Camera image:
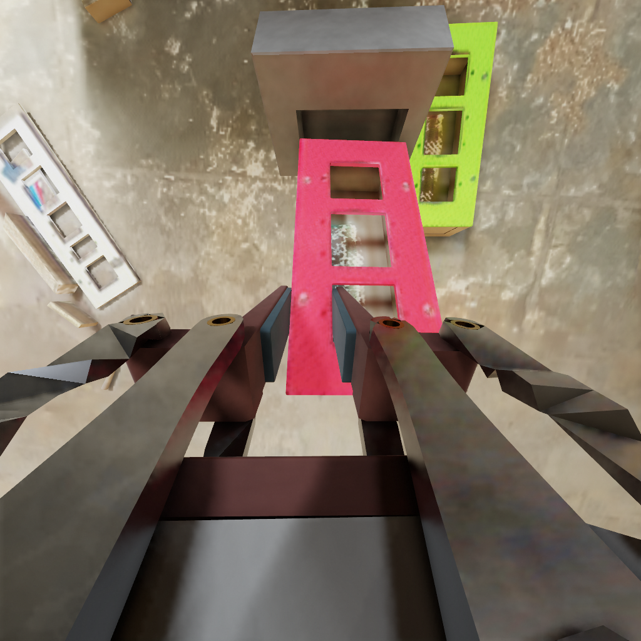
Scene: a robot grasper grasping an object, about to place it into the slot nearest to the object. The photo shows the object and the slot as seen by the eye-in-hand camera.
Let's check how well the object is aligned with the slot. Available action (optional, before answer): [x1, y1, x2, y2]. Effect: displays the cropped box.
[210, 120, 530, 440]
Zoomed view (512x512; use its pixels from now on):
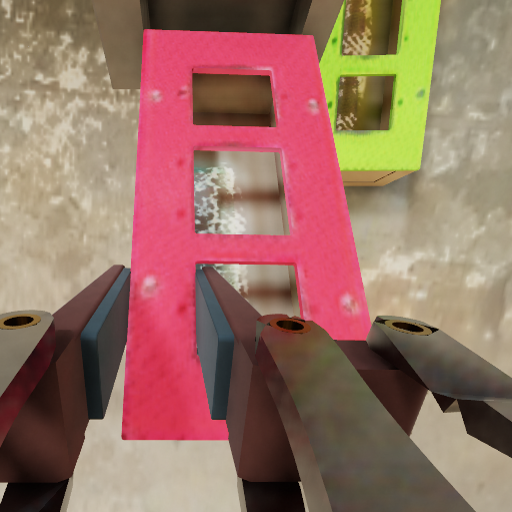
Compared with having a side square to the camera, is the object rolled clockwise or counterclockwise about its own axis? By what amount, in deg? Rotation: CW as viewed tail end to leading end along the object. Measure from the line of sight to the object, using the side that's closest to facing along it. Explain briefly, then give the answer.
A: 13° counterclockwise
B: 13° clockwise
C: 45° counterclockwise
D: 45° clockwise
Across its leading end, its midline runs from (146, 73) to (296, 78)
Square to the camera, that would run from (149, 91) to (302, 59)
So it's rolled about 13° clockwise
So: B
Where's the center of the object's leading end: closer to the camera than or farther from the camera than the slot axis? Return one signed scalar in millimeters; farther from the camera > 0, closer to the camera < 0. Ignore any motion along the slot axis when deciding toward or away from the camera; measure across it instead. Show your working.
Leading end at (222, 76), slot at (221, 34)
Gap along the axis ≈ 17.7 mm
Pushed straight in, it lands at (222, 52)
Its miss has a component of 17.4 px farther from the camera
Scale that way ≈ 2.11 px/mm
Offset = 17.4 / 2.11 = 8.2 mm
So: 8.2
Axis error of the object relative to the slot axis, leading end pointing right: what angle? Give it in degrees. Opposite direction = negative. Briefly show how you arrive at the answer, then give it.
Leading end at (222, 76)
50 mm back along its center line: (226, 148)
If it were straight, that would be at (222, 152)
The difference has a component of 4.4 px right
At about 2.06 px/mm, that's 4.4 / 2.06 = 2.1 mm
Its tail end leans asin(2.1 / 50) = 2° that way, so its leading end points left
So: -2
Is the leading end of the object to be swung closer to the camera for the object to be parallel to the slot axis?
Yes
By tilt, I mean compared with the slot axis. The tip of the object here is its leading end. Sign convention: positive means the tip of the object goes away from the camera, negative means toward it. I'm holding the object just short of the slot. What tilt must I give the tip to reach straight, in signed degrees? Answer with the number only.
-2
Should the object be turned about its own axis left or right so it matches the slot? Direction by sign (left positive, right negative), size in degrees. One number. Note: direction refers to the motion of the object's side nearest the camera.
3
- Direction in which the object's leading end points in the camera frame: [0.00, -0.95, 0.30]
